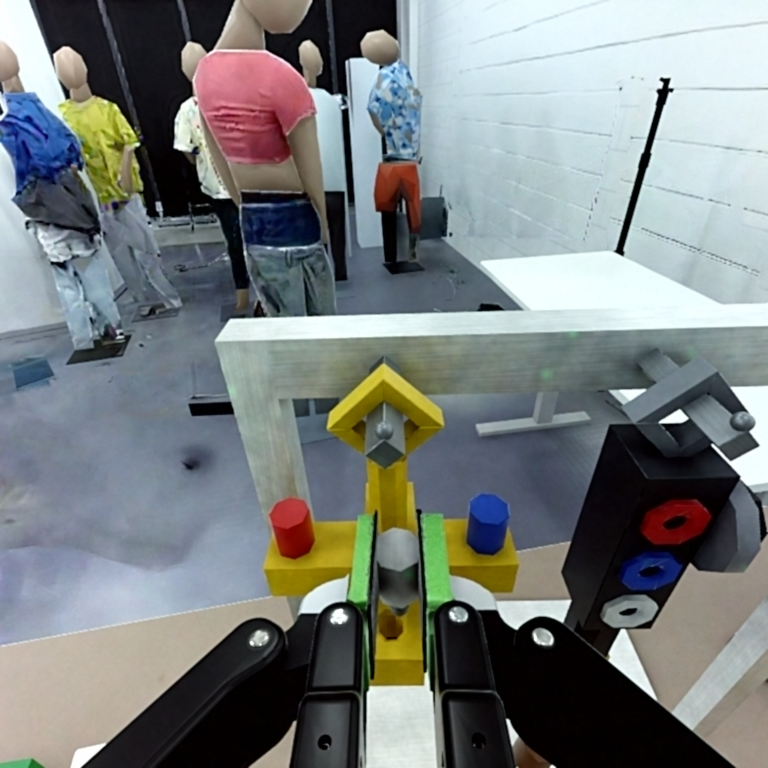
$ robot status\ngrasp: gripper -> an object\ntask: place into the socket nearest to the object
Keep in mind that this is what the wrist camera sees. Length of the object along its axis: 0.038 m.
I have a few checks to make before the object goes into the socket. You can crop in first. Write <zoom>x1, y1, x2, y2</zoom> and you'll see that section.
<zoom>330, 550, 450, 670</zoom>
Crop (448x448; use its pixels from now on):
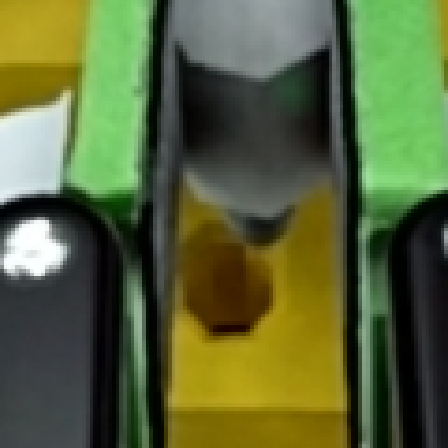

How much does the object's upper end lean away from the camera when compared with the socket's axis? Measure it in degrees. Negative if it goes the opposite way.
1

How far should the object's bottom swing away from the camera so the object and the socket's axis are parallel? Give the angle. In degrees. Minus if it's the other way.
1

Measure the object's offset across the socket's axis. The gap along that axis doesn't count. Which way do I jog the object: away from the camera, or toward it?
toward

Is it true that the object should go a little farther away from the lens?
No

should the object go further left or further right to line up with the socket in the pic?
further left
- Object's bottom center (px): (259, 234)
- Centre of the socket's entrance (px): (228, 280)
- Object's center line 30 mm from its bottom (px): (252, 48)
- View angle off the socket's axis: 27 degrees
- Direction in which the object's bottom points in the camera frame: [0.04, 0.84, 0.53]
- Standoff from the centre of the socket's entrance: 3.3 mm
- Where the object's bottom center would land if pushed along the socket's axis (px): (260, 251)
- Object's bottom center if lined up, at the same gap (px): (227, 262)
